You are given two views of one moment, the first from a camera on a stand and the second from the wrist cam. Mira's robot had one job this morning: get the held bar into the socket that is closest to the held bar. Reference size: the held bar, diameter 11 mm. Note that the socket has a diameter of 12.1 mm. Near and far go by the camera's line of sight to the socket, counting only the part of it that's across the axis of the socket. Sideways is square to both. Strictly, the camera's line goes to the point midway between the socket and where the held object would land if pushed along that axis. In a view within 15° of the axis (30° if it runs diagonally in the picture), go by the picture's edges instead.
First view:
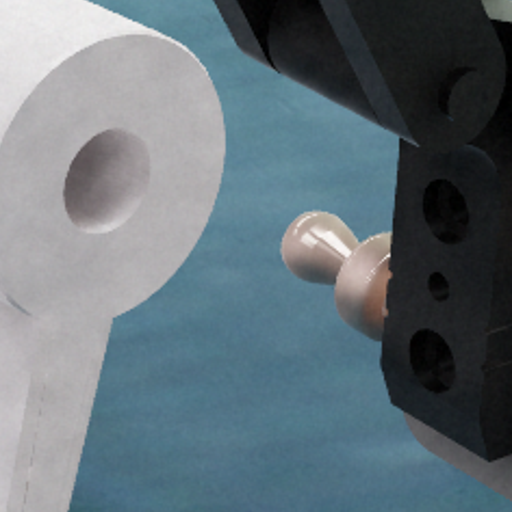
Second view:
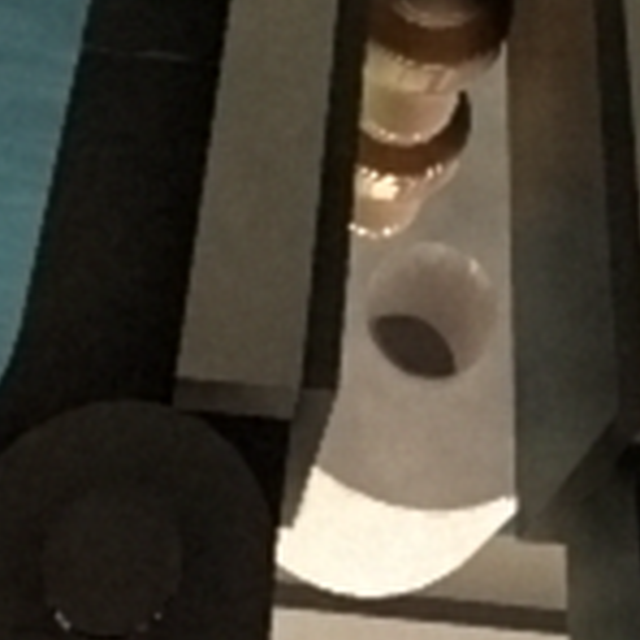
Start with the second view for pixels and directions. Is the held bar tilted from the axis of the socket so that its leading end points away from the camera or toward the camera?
toward

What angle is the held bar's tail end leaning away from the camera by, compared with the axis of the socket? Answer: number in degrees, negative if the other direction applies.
4

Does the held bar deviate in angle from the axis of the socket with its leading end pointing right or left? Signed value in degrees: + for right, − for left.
2
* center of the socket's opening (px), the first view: [107, 181]
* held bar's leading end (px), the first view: [299, 237]
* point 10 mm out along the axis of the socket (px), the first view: [165, 209]
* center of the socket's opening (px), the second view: [431, 309]
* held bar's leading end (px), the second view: [369, 202]
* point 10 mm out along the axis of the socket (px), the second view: [449, 274]
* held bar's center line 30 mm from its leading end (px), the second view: [426, 4]
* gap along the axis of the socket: 22.2 mm
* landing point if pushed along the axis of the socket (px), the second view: [339, 289]
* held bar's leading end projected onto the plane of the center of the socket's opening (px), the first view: [166, 173]

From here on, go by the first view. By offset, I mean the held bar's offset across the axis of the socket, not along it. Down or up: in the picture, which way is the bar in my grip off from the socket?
up

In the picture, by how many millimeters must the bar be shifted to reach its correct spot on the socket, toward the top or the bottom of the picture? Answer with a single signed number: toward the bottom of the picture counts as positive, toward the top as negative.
+3.6 mm
